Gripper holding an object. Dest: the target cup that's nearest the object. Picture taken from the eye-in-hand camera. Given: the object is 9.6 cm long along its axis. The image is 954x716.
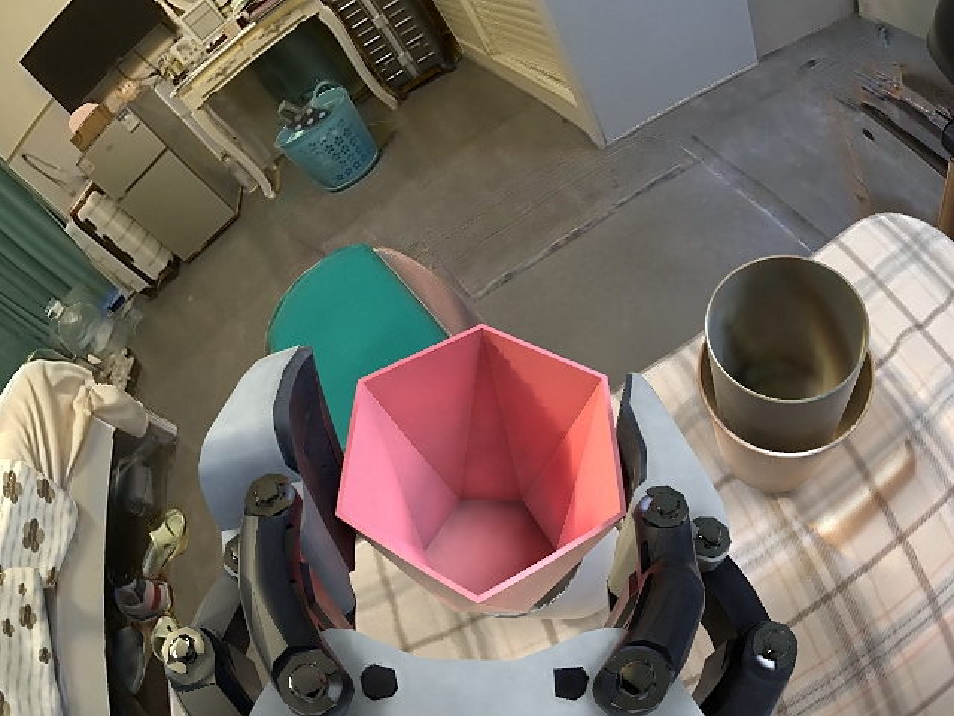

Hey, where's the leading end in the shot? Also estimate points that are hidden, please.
[490, 554]
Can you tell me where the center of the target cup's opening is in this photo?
[509, 536]
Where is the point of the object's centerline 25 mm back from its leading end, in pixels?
[489, 536]
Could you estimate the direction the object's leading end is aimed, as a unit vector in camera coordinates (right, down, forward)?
[0.05, 0.61, 0.79]
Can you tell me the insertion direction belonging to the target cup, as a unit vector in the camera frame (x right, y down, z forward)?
[0.44, 0.49, 0.75]
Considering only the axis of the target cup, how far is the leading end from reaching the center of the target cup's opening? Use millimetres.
19 mm
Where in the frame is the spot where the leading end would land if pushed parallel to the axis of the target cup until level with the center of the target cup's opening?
[508, 560]
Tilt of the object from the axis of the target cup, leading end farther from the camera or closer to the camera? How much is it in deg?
19.1° farther
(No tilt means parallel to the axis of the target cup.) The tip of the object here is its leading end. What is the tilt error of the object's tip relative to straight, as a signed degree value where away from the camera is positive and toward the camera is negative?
+19.1°
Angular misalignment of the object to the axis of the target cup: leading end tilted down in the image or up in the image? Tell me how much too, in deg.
14.7° down
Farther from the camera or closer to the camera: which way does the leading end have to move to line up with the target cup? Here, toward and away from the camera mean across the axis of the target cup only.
farther
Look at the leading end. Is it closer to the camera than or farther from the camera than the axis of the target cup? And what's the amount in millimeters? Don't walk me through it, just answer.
5 mm closer
